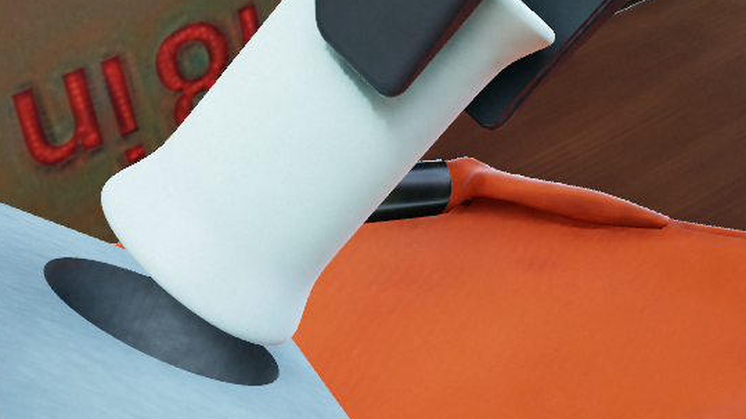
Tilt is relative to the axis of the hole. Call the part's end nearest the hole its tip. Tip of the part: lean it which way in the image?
Right

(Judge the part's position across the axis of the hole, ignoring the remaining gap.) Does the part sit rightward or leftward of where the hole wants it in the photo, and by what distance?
Rightward, 1 mm

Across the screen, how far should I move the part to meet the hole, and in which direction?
1 mm to the left

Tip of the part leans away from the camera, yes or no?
Yes

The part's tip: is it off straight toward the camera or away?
Away, by 6°.
